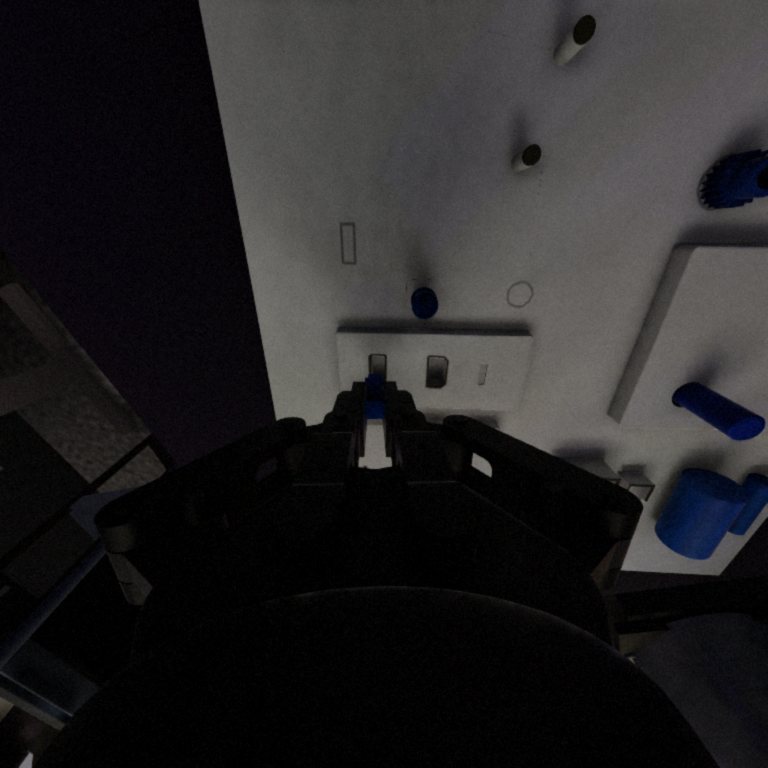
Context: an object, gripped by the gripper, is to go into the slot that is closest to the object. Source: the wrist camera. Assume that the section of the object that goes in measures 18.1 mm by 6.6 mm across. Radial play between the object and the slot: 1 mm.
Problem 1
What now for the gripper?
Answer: Tilt the object's back end 5° left and 5° away from the camera, pivoting on its leading end. Twist it 3° clockwise, as seen from its back end. Then slide it straight in.

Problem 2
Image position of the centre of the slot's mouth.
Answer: (377, 370)

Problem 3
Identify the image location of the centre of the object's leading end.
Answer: (375, 388)

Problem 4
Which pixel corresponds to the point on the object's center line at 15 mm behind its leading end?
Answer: (375, 400)

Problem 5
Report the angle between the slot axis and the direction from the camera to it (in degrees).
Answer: 25

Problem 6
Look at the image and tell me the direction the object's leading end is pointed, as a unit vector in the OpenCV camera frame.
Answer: [-0.04, -0.39, 0.92]

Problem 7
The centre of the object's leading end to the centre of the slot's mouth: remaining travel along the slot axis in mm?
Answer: 23.8 mm

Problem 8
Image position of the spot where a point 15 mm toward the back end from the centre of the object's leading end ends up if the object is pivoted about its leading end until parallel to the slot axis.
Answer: (372, 402)

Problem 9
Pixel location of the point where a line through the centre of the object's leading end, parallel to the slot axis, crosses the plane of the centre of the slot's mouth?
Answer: (378, 370)
